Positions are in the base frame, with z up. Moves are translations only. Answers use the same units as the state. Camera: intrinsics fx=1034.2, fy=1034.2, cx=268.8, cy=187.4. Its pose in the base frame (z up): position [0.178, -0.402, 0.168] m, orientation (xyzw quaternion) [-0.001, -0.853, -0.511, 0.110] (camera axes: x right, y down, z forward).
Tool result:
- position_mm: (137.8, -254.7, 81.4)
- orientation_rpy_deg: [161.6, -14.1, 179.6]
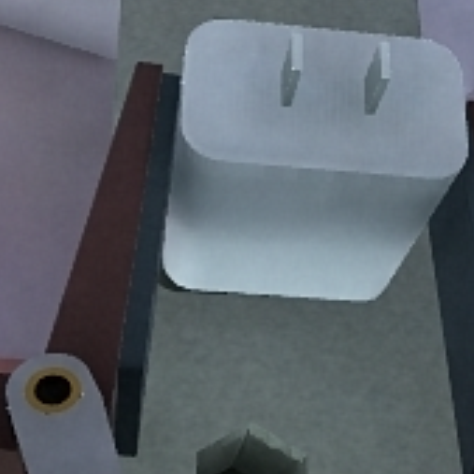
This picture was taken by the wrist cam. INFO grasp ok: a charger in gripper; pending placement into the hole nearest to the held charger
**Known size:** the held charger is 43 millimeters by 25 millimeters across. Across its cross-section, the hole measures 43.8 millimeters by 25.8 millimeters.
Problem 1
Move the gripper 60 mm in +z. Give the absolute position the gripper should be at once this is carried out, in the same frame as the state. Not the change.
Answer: (137.8, -254.7, 141.4)
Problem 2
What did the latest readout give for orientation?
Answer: [161.6, -14.1, 179.6]
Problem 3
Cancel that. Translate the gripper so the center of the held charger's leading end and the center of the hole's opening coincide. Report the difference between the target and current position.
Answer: (-0.2, 30.3, -13.5)
